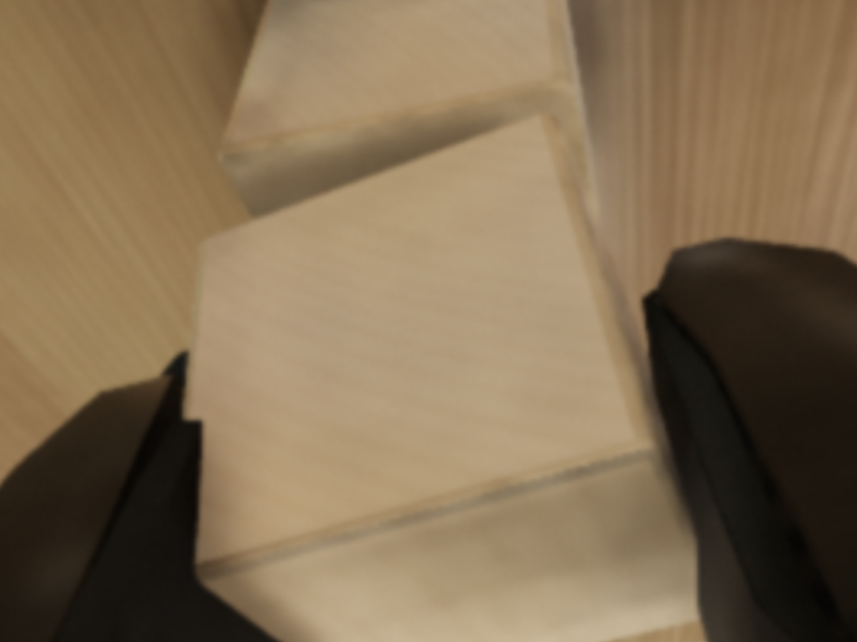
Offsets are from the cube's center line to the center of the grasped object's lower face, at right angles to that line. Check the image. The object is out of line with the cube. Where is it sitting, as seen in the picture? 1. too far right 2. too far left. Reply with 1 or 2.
1
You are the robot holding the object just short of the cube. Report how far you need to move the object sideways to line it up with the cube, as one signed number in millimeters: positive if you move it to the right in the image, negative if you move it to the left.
-1 mm
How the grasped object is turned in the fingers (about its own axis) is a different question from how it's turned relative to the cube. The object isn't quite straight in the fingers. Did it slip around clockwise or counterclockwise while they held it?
It slipped around counterclockwise, 9 degrees.
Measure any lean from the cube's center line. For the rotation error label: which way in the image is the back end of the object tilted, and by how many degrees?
Right, 6°
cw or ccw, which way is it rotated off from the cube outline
ccw
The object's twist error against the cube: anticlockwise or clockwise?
The twist error is anticlockwise.
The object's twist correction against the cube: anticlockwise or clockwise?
The twist correction is clockwise.
